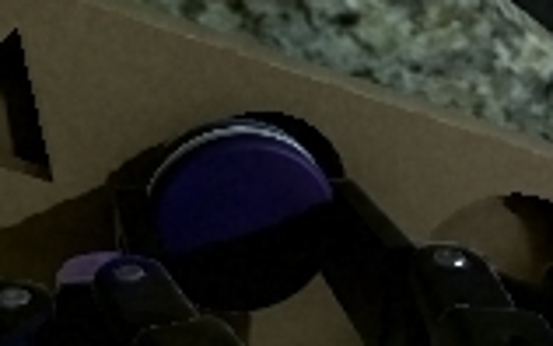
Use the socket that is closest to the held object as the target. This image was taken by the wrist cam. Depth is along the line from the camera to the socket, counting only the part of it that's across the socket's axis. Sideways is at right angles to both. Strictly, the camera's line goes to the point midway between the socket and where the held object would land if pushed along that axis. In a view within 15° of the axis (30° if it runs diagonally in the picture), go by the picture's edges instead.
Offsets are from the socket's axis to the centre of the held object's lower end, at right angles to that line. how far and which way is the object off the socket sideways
5.6 mm left
